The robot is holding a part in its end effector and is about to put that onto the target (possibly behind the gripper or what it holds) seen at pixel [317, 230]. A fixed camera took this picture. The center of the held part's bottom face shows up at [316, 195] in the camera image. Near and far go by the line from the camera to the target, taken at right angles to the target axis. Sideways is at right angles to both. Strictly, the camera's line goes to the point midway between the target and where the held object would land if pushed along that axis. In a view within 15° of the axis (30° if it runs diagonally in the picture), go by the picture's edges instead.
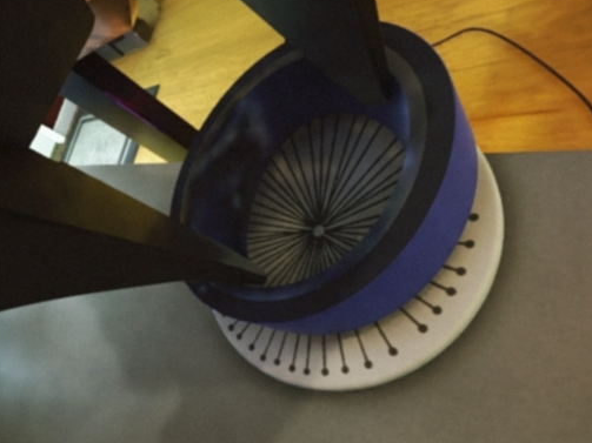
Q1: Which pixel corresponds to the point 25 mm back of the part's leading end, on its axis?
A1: [276, 163]
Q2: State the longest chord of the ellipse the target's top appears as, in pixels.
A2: 317 px
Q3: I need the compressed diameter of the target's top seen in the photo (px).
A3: 270 px
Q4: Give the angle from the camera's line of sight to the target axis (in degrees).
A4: 34°
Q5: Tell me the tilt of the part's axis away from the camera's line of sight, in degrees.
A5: 38°
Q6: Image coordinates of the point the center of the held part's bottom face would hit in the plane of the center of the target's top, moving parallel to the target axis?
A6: [321, 200]
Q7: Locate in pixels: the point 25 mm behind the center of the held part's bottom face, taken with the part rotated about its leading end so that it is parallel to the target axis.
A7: [278, 162]
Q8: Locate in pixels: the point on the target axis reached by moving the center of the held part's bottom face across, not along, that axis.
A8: [311, 226]
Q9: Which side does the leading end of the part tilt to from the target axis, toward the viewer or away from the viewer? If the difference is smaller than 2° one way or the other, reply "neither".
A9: neither
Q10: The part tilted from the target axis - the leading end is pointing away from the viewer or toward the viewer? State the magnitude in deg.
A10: toward, 1°
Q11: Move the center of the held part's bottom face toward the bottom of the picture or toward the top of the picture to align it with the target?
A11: down
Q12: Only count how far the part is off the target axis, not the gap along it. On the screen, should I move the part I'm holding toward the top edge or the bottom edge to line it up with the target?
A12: bottom
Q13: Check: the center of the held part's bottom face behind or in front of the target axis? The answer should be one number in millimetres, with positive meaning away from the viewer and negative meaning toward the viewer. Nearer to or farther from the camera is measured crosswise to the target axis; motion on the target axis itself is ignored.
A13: 7.0
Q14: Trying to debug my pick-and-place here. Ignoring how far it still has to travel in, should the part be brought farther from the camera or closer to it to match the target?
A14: Closer
